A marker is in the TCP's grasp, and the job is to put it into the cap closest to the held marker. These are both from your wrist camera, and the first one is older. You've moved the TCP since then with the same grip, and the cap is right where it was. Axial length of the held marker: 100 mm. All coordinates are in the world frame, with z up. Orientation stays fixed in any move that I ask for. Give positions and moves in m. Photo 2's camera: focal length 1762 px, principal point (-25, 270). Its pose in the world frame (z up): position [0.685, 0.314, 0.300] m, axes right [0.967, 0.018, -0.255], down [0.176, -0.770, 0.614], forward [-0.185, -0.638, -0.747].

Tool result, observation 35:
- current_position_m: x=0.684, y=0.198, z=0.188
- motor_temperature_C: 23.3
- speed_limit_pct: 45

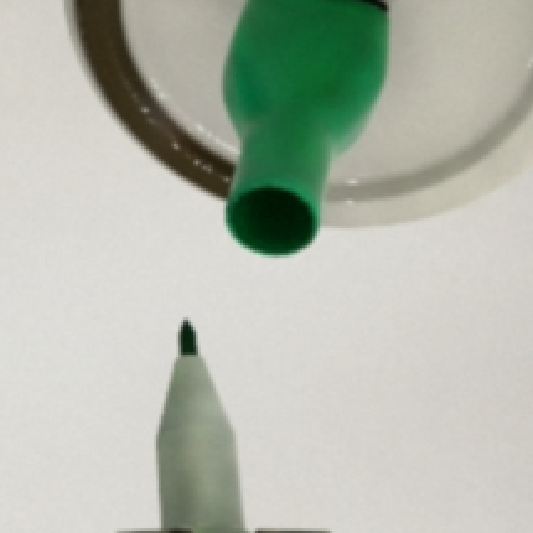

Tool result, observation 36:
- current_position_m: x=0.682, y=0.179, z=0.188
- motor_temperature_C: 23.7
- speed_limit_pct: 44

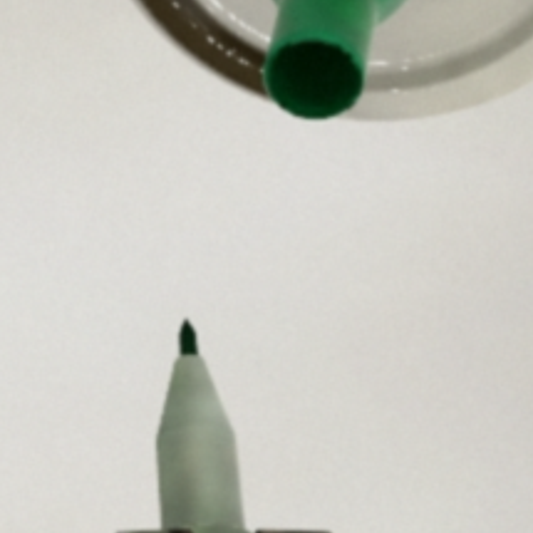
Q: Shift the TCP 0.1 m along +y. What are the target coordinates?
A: x=0.682, y=0.279, z=0.188
